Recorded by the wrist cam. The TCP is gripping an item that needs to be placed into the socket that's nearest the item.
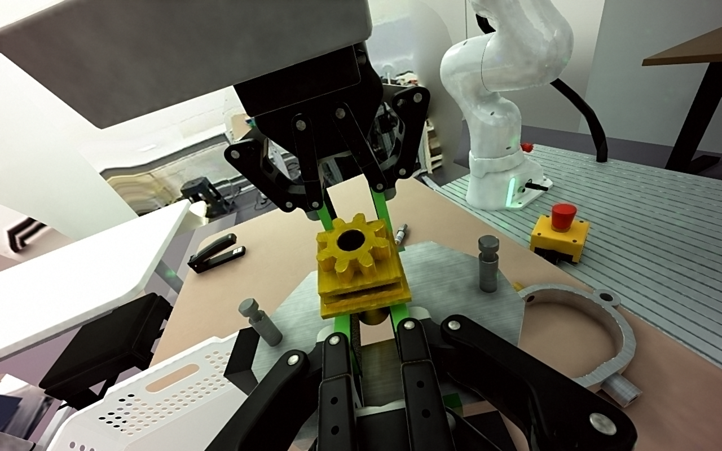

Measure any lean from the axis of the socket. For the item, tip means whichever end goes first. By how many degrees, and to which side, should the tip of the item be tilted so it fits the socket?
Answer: 2.0° to the right
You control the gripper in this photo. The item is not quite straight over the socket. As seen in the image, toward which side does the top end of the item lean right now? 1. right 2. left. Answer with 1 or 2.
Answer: 1
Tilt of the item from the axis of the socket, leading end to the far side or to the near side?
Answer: far side
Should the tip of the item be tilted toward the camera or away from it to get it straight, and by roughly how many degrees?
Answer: Toward the camera, 12.2°
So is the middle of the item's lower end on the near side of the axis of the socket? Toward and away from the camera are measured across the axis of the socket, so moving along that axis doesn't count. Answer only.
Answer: no
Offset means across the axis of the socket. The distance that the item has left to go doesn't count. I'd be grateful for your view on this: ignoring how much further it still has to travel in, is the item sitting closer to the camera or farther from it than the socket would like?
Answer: farther
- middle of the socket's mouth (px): (377, 313)
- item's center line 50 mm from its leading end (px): (358, 262)
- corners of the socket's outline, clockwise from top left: (349, 298), (399, 285), (413, 333), (351, 348)
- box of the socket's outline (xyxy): [349, 285, 413, 348]
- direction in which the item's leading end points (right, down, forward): [0.18, 0.68, 0.71]
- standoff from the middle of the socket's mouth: 3 mm
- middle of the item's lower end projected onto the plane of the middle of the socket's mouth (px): (373, 311)
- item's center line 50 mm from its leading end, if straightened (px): (349, 250)
